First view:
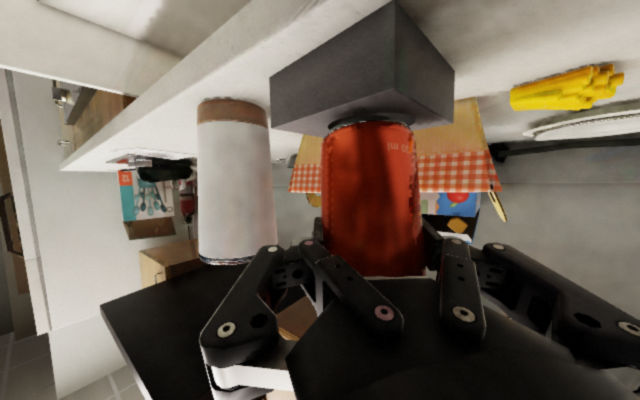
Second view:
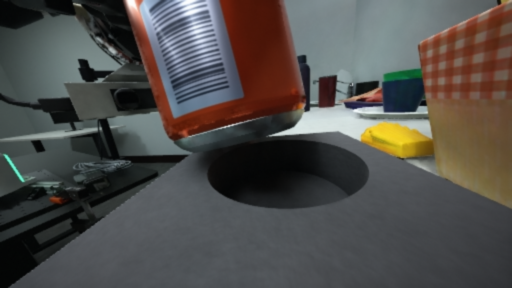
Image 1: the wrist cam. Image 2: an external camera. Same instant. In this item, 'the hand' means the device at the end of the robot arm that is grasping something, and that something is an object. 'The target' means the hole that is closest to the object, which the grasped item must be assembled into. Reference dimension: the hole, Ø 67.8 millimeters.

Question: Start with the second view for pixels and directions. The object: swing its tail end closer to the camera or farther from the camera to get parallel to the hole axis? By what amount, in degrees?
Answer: 10° closer
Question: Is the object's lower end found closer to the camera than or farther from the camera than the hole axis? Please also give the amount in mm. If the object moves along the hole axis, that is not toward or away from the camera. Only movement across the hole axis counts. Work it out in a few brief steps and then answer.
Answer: The second view: leading end at [244, 138], hole at [281, 158]
The first view: leading end at [365, 133], hole at [370, 125]
Let g be the gap along the axis, d the offset away from the second view's camera, and s the offset to the right in the second view
s ≈ -17.0 mm
In the second view it looks 11.0 mm out along the axis: 0.92 g + 0.38 d + 0.05 s = 11.0
In the first view it looks -3.4 mm across the axis (right is positive): 0.82 d + 0.57 s = -3.4
Solving: g = 9.7 mm, d = 7.7 mm
Final answer: 7.7 mm farther
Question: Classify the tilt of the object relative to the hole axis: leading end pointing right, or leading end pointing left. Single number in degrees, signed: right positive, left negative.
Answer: 9
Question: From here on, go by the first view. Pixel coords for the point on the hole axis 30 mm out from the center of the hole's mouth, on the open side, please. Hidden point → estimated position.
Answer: [370, 163]
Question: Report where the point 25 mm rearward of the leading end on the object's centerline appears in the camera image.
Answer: [366, 166]
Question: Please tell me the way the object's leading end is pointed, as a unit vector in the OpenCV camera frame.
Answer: [-0.02, -0.99, 0.15]
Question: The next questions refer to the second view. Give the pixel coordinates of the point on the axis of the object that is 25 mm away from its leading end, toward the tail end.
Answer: [231, 89]
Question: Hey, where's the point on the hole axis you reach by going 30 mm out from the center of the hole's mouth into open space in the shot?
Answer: [277, 92]
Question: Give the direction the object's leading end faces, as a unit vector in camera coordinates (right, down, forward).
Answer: [0.25, 0.96, 0.11]
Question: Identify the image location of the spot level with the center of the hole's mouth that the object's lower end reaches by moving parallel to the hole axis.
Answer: [246, 155]
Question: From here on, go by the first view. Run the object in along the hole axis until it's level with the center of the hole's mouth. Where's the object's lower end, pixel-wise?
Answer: [365, 120]
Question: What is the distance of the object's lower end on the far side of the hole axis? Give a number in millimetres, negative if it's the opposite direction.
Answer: -18.3
